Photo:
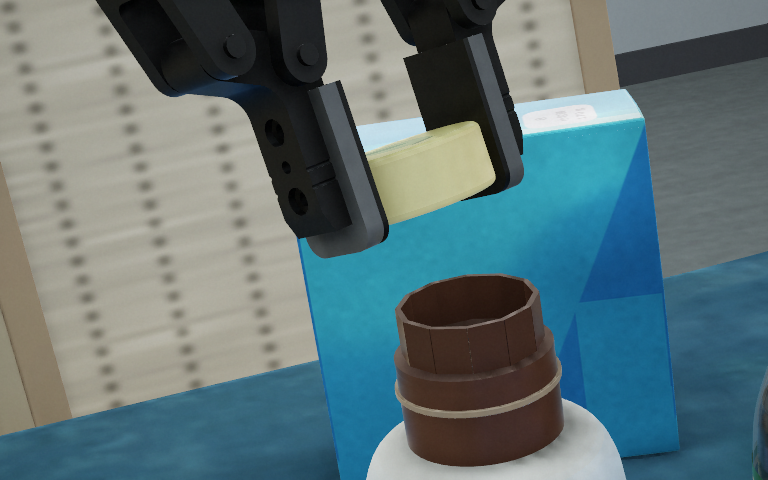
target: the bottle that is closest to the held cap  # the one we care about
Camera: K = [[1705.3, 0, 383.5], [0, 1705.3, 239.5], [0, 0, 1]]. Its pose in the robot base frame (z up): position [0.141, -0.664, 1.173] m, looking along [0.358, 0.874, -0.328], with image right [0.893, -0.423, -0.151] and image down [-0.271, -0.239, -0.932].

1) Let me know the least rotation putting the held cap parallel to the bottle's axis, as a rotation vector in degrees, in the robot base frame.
[15, 4, 0]
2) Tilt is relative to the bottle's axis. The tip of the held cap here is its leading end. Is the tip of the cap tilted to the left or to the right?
The tip is tilted to the right.
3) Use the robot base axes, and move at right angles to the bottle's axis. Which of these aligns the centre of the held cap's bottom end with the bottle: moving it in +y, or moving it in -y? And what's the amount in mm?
-y, 10 mm
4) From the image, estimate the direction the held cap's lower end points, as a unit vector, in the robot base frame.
[0.07, -0.26, -0.96]
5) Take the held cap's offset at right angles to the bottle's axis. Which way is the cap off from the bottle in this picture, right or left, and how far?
Left, 8 mm
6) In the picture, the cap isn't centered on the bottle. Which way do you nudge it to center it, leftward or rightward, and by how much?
Rightward, 8 mm
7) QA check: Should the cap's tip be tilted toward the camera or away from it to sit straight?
The tip should be tilted 12° away from the camera.
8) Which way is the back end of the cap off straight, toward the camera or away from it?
Away from the camera, by 12°.
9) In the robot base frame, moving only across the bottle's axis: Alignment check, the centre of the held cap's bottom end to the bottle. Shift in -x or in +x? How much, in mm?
+x, 5 mm
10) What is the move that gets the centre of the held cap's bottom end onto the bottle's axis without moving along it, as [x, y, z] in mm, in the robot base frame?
[4.7, -9.8, 0.0]
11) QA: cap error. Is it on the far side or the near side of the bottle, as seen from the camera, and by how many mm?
Far side, 7 mm
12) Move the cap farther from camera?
No
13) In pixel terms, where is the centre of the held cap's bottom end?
(417, 207)
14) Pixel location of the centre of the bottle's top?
(466, 300)
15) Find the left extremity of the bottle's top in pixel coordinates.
(394, 310)
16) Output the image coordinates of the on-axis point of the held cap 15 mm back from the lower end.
(396, 147)
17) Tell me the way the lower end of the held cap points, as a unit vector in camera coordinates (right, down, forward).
[0.32, 0.94, 0.11]
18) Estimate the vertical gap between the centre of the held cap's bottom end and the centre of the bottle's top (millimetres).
22 mm
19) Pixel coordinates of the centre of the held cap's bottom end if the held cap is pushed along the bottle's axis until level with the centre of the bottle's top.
(430, 294)
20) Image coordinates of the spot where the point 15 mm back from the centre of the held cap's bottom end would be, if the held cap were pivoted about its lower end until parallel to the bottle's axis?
(407, 147)
